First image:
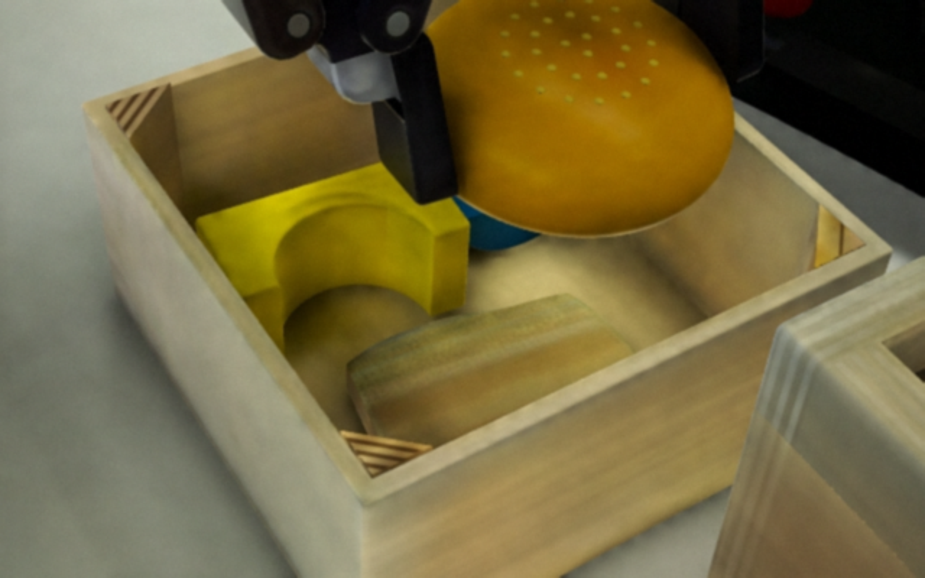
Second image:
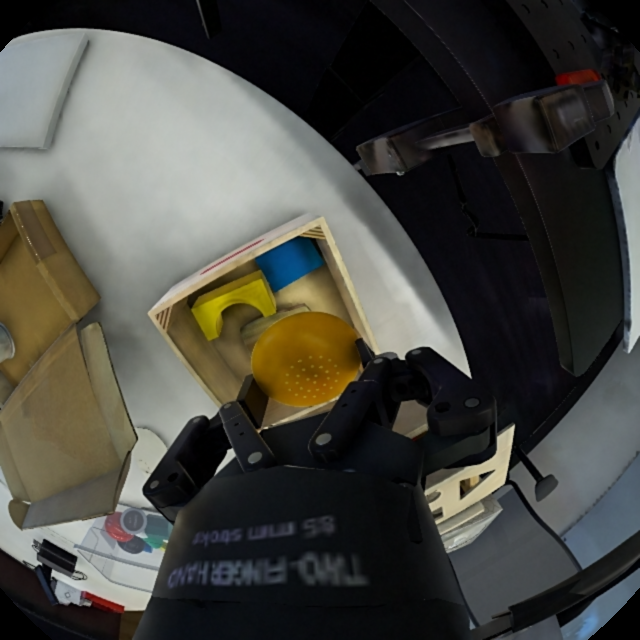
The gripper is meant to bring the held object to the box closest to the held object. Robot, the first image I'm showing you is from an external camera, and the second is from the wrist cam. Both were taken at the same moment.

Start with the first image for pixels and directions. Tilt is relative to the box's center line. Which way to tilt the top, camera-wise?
Away from the camera.

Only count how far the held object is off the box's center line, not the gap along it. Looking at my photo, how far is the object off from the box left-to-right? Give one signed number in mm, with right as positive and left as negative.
+18.8 mm

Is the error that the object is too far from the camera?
Yes

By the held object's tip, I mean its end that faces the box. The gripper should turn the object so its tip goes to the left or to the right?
So the tip goes to the right.
